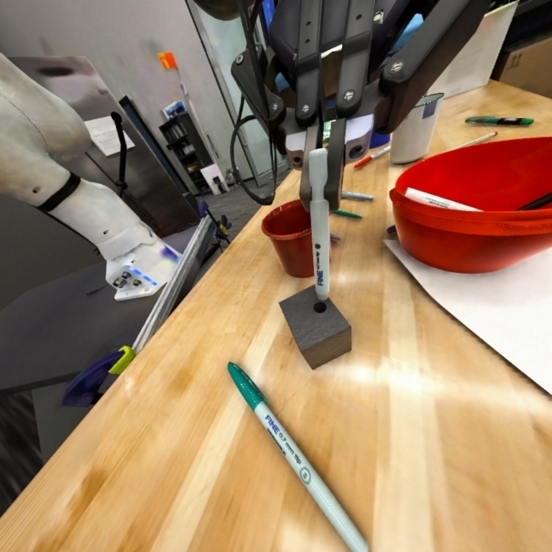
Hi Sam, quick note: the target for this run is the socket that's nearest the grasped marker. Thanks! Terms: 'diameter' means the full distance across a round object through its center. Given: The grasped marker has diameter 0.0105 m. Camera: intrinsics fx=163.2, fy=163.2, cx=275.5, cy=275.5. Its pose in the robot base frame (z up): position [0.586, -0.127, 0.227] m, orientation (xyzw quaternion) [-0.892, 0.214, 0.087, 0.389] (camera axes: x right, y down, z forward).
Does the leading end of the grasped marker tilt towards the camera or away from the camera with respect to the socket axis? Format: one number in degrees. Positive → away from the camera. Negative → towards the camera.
-6
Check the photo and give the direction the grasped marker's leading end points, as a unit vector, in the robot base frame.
[-0.15, -0.06, -0.99]
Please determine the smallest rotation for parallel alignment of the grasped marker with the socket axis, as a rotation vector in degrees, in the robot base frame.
[4, -9, 0]
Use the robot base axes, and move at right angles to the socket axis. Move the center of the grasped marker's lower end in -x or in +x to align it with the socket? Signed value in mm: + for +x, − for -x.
-4.4
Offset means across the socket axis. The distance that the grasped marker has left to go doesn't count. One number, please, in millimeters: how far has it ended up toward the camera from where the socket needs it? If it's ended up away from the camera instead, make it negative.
-3.8 mm
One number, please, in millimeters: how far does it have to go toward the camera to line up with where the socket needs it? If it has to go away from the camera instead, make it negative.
+3.8 mm
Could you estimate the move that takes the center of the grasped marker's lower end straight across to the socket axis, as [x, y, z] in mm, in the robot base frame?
[-4.4, -2.5, 0.0]
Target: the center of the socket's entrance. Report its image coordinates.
(319, 307)
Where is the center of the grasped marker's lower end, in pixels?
(322, 302)
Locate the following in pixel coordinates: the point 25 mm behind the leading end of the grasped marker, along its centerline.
(322, 280)
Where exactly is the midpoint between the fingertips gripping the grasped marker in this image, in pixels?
(319, 205)
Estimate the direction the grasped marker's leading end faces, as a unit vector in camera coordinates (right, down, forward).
[0.20, 0.75, 0.63]
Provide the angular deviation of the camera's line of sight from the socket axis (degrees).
32
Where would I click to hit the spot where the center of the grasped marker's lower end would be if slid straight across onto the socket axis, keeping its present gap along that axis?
(319, 306)
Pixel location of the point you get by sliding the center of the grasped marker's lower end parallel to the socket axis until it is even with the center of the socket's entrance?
(322, 302)
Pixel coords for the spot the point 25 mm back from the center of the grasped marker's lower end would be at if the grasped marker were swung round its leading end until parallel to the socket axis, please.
(318, 284)
